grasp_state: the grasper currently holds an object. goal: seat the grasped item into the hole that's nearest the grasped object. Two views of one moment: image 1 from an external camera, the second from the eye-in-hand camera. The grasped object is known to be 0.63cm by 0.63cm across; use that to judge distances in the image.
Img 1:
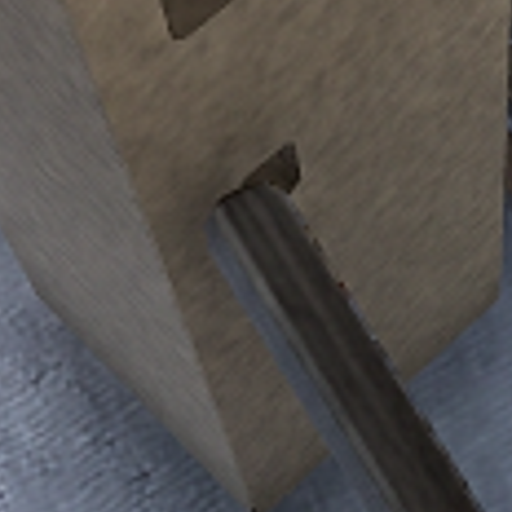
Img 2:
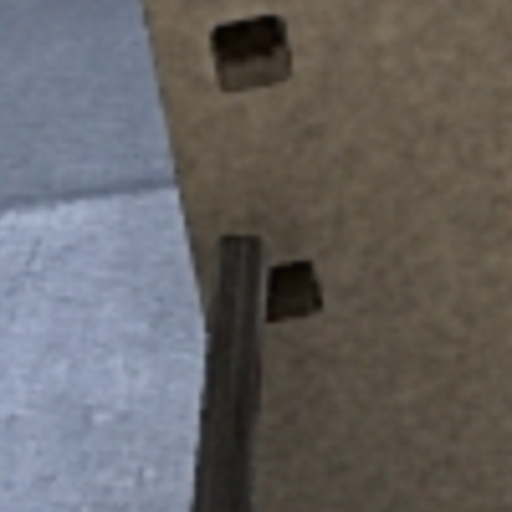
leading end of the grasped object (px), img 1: [232, 197]
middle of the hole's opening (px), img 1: [261, 191]
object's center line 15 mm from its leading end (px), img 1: [334, 362]
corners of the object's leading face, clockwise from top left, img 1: [205, 198], [271, 166], [258, 195], [194, 226]
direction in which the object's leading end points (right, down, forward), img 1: [-0.52, -0.84, 0.16]
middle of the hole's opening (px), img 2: [286, 292]
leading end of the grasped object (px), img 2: [243, 246]
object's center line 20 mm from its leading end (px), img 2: [232, 382]
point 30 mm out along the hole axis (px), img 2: [325, 452]
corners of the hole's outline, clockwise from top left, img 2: [248, 270], [316, 257], [324, 313], [257, 325]
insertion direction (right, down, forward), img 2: [-0.13, -0.67, 0.73]
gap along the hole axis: 3.1 mm
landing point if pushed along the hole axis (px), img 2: [239, 231]
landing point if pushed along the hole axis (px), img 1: [205, 171]
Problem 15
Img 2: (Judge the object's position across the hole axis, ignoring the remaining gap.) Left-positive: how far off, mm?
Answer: 3.8 mm
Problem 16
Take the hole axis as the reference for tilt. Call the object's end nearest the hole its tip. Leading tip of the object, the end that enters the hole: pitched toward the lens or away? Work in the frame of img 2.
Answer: Toward the lens
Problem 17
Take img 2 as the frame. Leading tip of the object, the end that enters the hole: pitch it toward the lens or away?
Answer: Away
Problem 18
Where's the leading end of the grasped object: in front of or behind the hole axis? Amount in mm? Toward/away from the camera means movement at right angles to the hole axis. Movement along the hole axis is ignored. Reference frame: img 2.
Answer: 10.0 mm in front
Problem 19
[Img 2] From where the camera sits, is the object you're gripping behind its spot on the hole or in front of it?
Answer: In front
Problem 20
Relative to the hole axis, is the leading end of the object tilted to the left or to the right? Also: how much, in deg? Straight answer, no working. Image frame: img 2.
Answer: 13° right
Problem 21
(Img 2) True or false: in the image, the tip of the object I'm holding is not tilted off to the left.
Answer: True
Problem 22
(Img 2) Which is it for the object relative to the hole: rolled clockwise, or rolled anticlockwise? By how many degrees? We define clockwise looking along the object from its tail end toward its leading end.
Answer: Can't tell exactly from this view: somewhere between 35° clockwise and 6° clockwise. A closer look or another angle would help.
